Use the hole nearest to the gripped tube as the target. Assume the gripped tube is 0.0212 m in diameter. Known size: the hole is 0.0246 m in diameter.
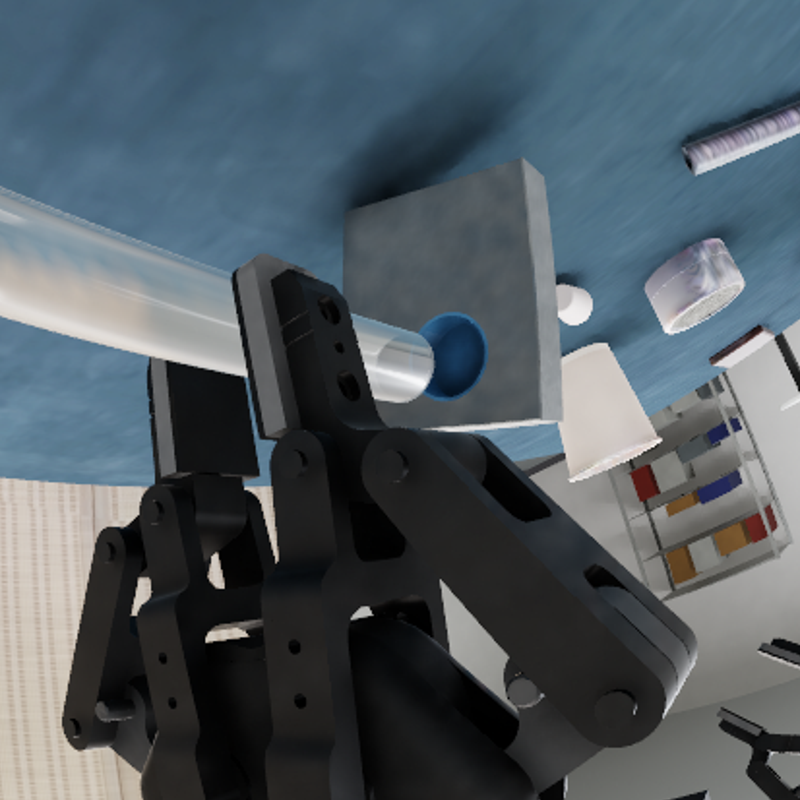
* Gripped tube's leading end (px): (403, 367)
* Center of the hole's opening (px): (447, 356)
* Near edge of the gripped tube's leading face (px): (433, 374)
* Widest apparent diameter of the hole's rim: 84 px
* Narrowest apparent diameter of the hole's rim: 71 px
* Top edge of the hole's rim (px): (457, 315)
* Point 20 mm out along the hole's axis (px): (411, 346)
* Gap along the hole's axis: 9 mm
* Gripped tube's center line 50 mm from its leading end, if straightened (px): (286, 338)
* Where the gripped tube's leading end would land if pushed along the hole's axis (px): (419, 370)

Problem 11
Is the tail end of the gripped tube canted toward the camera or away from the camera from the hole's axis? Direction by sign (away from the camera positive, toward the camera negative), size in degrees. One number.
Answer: 0

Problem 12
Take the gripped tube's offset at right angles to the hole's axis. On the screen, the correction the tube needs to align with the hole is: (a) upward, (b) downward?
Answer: (a) upward

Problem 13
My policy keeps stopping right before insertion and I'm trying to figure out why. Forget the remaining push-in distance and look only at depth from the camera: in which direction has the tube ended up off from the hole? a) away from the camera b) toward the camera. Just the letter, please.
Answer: a
